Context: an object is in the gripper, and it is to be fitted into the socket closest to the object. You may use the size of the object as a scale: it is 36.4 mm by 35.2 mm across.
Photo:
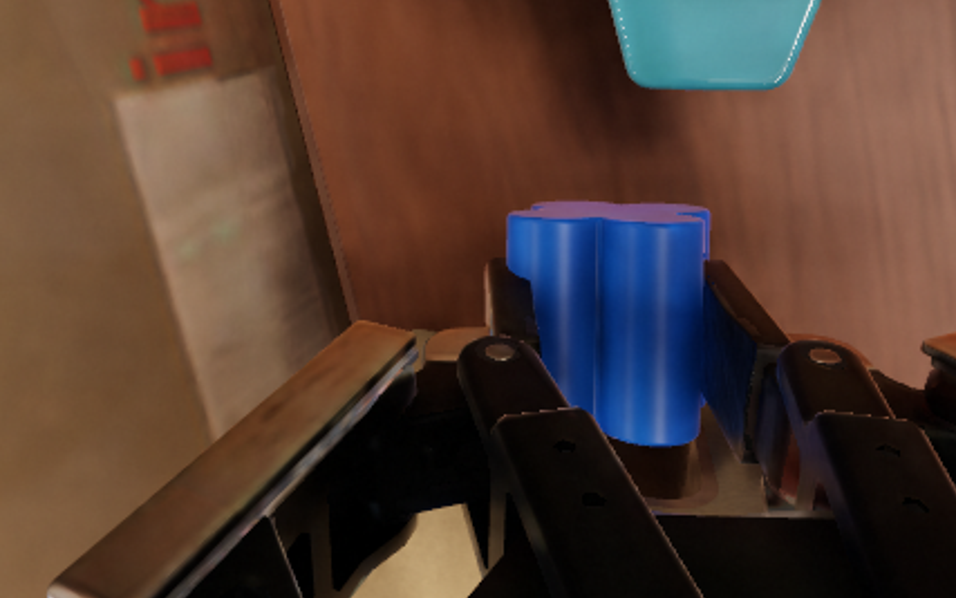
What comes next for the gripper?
Swing the object's back end 5.4 degrees to the right and 7.9 degrees toward the viewer, pivoting on its leading end. Twist it 10.9 degrees anticlockwise, as seen from its back end. Shift the object 2 mm away from the viewer. Then push it straight in.

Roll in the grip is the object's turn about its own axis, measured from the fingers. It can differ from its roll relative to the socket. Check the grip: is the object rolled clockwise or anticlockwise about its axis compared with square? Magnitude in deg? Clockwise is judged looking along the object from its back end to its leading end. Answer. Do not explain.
19.4 degrees clockwise
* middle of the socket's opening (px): [603, 440]
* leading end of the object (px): [607, 408]
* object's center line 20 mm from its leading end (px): [608, 309]
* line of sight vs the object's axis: 71.0 degrees
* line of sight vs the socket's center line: 60.9 degrees
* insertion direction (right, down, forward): [-0.05, 0.97, 0.23]
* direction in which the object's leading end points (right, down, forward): [0.00, 1.00, 0.07]
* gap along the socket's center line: 8 mm
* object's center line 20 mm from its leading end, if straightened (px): [618, 314]
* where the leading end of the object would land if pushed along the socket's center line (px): [602, 444]
